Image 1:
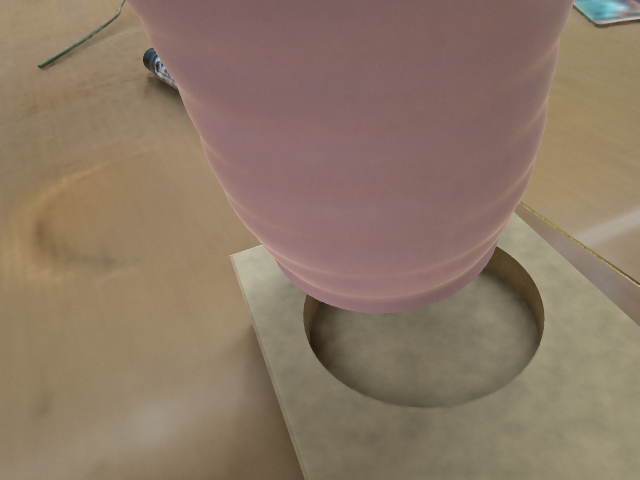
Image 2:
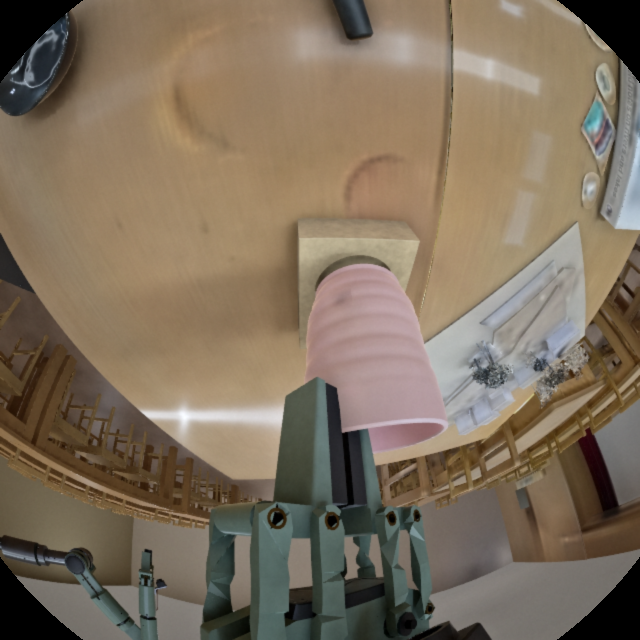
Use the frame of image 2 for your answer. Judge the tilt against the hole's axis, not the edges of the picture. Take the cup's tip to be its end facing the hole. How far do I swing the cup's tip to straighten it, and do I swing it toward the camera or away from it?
7°, away from the camera

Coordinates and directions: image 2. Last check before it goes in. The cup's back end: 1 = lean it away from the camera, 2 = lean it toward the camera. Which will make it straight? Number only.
2

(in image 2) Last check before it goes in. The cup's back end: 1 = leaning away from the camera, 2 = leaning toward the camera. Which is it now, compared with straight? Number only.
1

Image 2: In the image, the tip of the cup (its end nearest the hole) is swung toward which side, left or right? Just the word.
right

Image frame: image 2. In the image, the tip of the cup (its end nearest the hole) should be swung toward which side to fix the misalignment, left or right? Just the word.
left

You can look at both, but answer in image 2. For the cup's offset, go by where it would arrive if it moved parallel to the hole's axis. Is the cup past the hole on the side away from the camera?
No
